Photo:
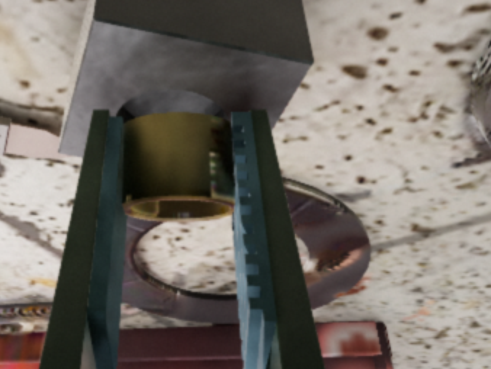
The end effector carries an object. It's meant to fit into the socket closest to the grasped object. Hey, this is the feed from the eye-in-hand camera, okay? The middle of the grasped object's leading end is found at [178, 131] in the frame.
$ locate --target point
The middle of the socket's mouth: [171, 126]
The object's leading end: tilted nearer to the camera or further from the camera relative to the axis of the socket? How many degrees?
19.8° nearer

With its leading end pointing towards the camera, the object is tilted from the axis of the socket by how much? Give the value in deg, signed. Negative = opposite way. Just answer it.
19.8

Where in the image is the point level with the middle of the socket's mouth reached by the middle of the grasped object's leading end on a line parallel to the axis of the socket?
[178, 101]

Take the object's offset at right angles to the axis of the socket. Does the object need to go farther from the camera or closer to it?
Farther from the camera, by 9.3 mm.

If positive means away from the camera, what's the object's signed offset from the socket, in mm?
-9.3 mm

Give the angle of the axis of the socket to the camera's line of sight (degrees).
51.6
